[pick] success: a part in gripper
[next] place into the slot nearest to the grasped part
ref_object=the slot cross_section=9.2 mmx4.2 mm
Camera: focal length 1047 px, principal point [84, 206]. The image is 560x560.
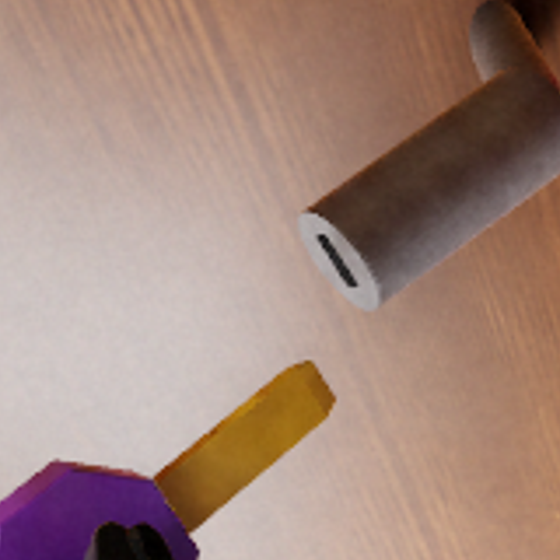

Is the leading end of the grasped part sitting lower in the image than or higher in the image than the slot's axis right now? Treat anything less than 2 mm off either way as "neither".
Lower
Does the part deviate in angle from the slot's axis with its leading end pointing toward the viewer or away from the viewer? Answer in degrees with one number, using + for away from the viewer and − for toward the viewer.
+7
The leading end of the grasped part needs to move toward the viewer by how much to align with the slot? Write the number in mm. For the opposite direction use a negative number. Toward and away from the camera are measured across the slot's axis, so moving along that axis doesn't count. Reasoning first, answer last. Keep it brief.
Leading end at [322, 379], slot at [337, 261]
Gap along the axis ≈ 13.7 mm
Pushed straight in, it lands at [401, 320]
Its miss has a component of 13.8 px toward the viewer
Scale that way ≈ 2.46 px/mm
Offset = 13.8 / 2.46 = 5.6 mm
So: -5.6
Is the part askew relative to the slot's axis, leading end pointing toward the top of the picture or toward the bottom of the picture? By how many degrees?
Up, 2°
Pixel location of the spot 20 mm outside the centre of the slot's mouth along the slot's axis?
[226, 341]
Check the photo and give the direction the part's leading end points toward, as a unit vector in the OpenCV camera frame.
[0.78, -0.54, 0.30]
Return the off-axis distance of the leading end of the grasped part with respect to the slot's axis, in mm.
12.9 mm
